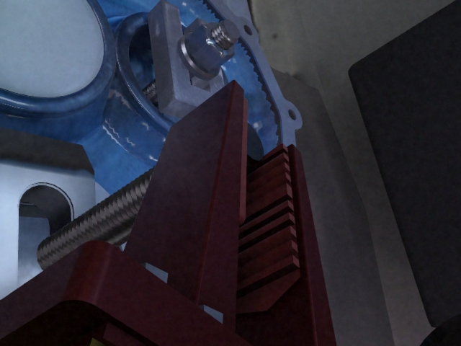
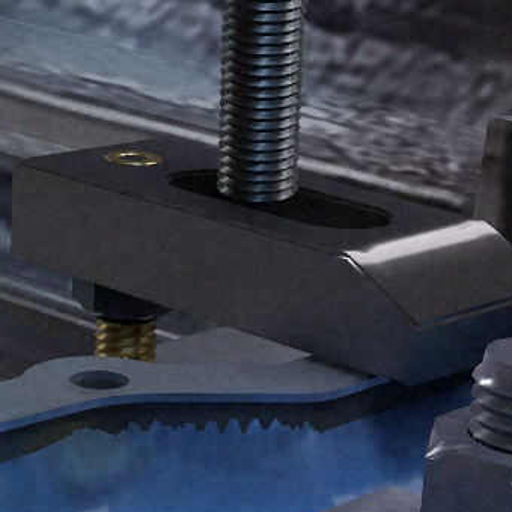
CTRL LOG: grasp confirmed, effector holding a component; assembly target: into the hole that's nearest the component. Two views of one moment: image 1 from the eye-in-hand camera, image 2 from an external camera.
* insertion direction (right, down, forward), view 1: [-0.69, 0.39, 0.61]
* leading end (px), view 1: [56, 257]
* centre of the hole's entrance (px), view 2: [275, 198]
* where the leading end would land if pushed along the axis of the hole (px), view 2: [256, 196]
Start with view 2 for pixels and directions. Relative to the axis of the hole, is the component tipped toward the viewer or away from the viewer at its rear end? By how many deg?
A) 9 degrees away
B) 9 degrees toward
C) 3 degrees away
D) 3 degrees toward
B
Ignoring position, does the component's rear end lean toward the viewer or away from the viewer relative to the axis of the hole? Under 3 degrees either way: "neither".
toward
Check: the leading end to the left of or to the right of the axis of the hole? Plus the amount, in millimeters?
left, 4 mm
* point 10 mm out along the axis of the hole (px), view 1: [60, 242]
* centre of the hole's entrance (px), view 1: [47, 251]
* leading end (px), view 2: [257, 186]
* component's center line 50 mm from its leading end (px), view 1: [155, 196]
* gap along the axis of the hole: 2 mm
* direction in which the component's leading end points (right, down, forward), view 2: [-0.07, 0.91, 0.41]
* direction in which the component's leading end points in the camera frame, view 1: [-0.76, 0.44, 0.48]
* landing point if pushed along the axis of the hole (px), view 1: [54, 258]
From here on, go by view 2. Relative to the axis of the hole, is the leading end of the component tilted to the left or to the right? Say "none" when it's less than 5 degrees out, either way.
none
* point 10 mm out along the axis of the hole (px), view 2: [279, 144]
